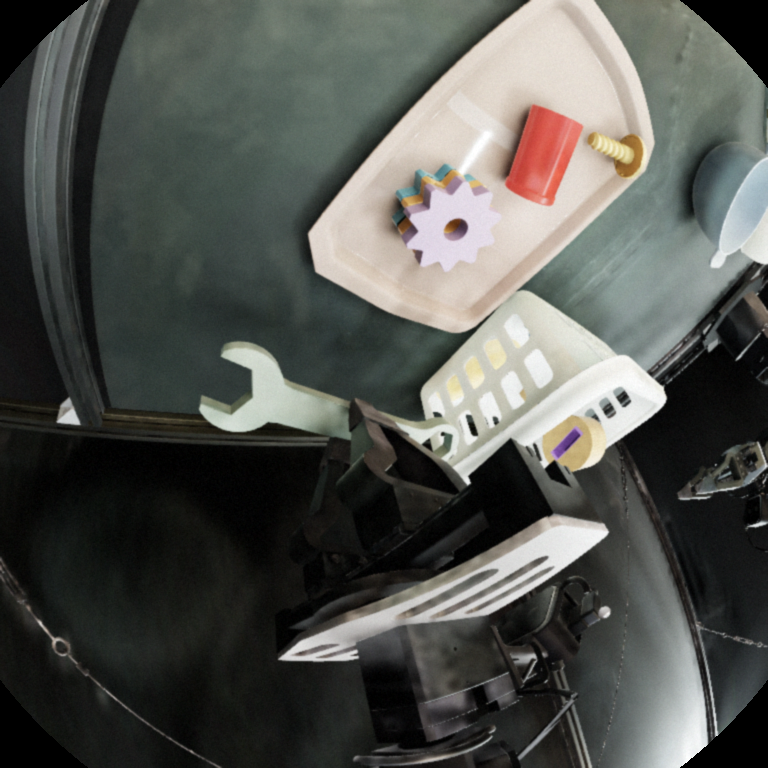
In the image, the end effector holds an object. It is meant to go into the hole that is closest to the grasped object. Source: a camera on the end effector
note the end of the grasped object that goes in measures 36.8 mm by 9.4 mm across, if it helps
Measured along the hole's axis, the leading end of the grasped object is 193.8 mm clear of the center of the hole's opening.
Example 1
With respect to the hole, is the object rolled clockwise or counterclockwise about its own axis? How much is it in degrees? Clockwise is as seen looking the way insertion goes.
15° counterclockwise

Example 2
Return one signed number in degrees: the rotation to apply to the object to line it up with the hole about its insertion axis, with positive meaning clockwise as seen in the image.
15

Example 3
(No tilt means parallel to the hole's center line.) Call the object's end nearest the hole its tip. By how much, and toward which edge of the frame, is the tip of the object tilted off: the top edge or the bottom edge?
11° toward the bottom edge

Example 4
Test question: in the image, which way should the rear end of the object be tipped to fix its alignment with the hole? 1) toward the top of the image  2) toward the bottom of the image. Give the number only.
2

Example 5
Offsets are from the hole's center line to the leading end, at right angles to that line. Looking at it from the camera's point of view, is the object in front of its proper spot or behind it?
behind

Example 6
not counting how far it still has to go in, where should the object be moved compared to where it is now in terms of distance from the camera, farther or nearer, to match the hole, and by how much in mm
nearer, 4.6 mm

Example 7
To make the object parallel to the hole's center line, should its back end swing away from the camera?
yes

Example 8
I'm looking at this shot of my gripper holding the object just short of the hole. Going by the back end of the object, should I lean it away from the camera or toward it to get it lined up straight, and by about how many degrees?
Away from the camera, 3°

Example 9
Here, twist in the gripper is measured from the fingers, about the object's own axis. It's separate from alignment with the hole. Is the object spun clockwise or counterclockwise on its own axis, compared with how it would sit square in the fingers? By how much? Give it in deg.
15° counterclockwise

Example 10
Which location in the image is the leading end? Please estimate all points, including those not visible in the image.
(450, 448)

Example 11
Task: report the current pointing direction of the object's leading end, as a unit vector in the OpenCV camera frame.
[0.77, 0.30, 0.56]

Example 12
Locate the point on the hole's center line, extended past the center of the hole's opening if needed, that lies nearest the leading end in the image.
(455, 449)
